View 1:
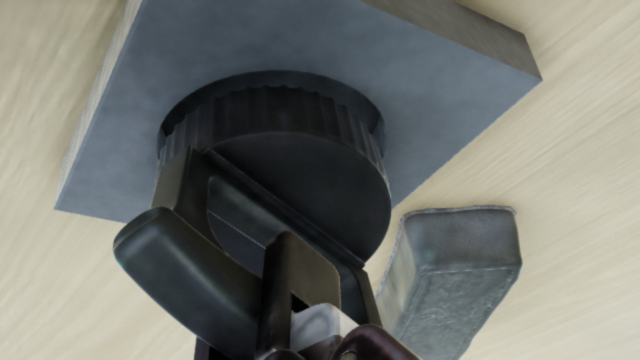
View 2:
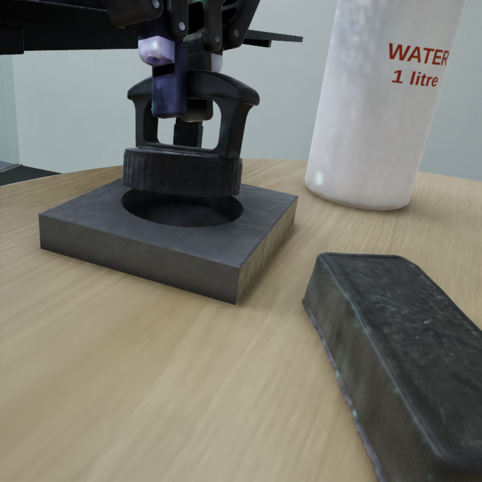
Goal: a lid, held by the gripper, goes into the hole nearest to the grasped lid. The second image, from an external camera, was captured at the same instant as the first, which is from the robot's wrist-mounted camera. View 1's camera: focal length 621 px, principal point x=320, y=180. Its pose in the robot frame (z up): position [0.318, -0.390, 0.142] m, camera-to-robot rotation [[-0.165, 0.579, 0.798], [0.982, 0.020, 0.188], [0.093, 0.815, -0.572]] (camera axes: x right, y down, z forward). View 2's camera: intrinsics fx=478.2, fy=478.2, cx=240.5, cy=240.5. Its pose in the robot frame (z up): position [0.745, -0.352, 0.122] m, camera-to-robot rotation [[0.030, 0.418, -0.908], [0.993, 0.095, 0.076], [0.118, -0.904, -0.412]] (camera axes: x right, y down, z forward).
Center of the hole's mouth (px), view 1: x=274, y=152
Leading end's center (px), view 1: x=270, y=177
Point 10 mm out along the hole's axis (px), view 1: x=275, y=177
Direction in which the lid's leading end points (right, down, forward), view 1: [-0.10, -0.66, 0.74]
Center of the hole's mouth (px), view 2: x=183, y=202
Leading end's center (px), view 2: x=182, y=188
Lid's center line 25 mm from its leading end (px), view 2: x=184, y=145
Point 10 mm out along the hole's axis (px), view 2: x=184, y=187
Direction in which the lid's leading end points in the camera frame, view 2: [-0.09, 0.98, 0.20]
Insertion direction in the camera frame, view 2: [-0.12, 0.90, 0.41]
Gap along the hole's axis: 9.1 mm
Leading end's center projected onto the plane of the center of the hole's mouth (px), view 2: x=181, y=203
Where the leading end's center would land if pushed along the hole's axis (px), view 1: x=269, y=154

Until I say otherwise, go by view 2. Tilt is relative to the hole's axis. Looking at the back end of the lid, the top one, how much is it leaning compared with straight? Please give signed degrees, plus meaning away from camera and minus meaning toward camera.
+13°

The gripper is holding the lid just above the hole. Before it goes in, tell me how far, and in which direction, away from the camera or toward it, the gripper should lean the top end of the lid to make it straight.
13 degrees, toward the camera

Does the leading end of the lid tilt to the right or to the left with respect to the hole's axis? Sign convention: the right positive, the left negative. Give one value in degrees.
1
